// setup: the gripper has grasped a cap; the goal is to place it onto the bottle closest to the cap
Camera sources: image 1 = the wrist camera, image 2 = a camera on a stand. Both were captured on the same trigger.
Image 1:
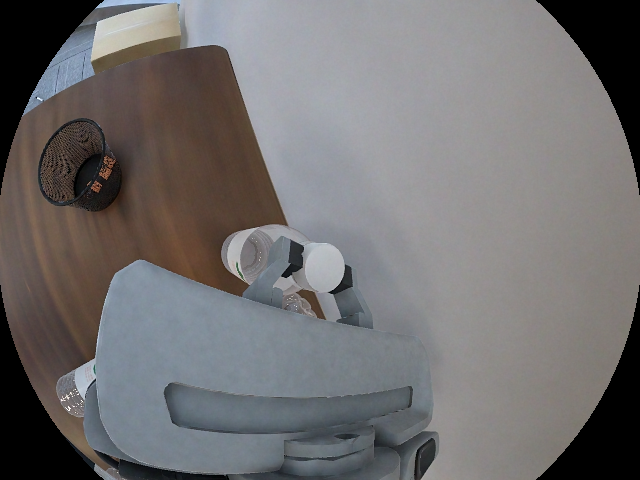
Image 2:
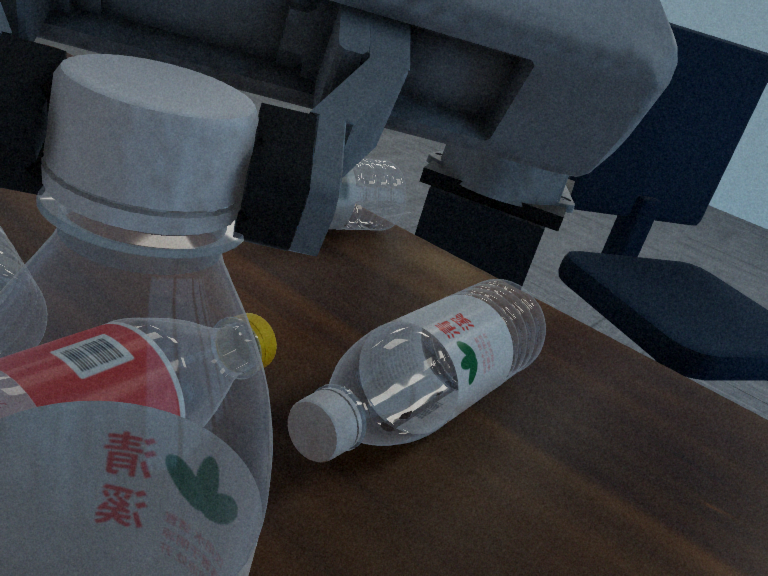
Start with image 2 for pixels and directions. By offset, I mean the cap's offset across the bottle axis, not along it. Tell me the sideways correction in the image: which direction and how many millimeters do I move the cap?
Right, 0.7 mm
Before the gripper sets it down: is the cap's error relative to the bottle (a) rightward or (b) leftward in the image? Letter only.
b
